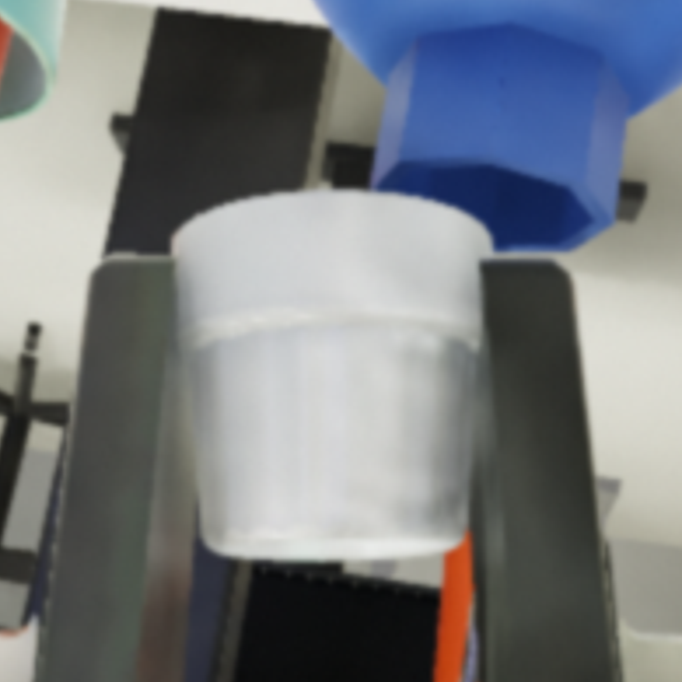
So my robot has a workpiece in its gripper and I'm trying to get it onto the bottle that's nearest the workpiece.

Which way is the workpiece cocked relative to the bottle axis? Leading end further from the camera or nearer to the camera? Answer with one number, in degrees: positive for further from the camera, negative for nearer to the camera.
-1
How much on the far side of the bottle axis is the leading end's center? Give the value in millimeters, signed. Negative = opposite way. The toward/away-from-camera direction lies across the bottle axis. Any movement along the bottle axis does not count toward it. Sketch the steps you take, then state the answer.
Leading end at (332, 244), bottle at (490, 210)
Gap along the axis ≈ 5.8 mm
Pushed straight on, it lands at (344, 176)
Its miss has a component of 10.2 px nearer to the camera
Scale that way ≈ 4.91 px/mm
Offset = 10.2 / 4.91 = 2.1 mm
=> -2.1
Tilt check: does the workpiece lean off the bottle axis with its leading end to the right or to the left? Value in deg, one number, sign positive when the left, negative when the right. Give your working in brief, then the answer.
Leading end at (332, 244)
20 mm back along its center line: (333, 502)
If it were straight, that would be at (286, 497)
The difference has a component of 46.6 px to the right
At about 13.62 px/mm, that's 46.6 / 13.62 = 3.4 mm
Its tail end leans asin(3.4 / 20) = 10° that way, so its leading end points to the left
=> 10
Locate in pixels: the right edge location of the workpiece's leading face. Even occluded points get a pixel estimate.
(491, 243)
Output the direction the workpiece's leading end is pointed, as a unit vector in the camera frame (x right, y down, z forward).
[-0.01, -0.96, 0.26]
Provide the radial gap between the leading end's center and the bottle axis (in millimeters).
12.1 mm
